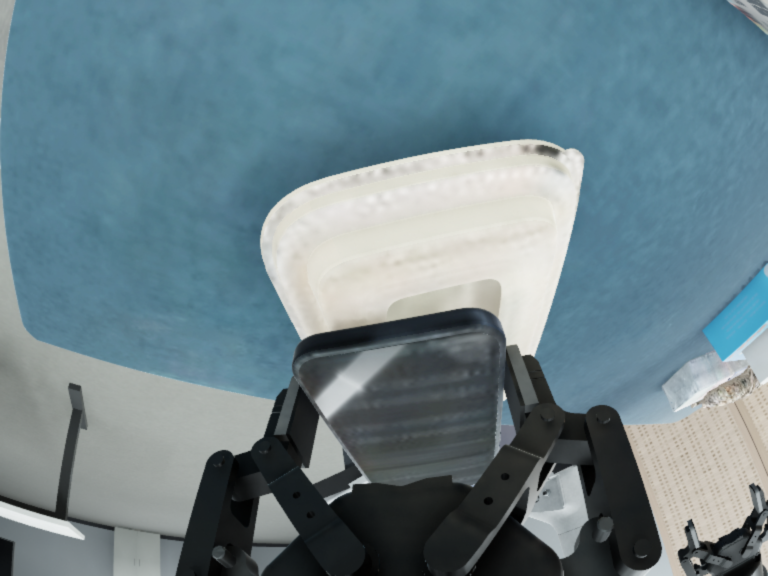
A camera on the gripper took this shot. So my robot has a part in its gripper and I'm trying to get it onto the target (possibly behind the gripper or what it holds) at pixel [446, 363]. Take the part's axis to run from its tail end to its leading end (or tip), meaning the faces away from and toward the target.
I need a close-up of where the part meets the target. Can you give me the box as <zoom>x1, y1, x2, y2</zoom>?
<zoom>230, 136, 670, 576</zoom>
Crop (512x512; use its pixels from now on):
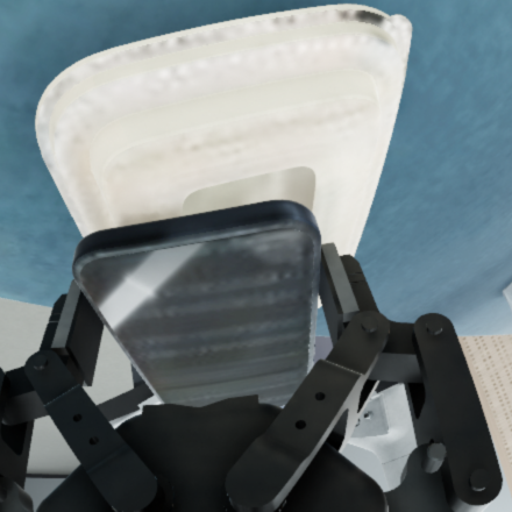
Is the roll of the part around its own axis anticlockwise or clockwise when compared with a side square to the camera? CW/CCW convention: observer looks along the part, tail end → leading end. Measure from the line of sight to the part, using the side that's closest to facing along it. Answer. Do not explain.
anticlockwise
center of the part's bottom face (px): (221, 337)
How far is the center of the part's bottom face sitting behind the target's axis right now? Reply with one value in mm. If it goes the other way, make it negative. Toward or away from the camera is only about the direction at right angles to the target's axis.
30.2
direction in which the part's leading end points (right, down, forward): [-0.02, -0.66, 0.75]
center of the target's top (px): (252, 264)
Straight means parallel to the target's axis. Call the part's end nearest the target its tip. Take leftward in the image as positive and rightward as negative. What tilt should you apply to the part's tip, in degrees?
7°
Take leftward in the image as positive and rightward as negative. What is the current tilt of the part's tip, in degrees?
-7°
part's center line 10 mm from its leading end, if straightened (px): (225, 357)
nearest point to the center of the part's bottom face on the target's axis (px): (262, 300)
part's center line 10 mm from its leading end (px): (222, 357)
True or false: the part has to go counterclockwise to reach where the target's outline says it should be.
False.
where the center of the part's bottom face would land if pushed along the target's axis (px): (213, 305)
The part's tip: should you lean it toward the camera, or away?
toward
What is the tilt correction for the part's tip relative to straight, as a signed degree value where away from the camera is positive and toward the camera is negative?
-8°
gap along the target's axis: 17.3 mm
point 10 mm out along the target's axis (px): (258, 285)
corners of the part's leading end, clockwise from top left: (61, 230), (316, 189), (306, 388), (172, 405)
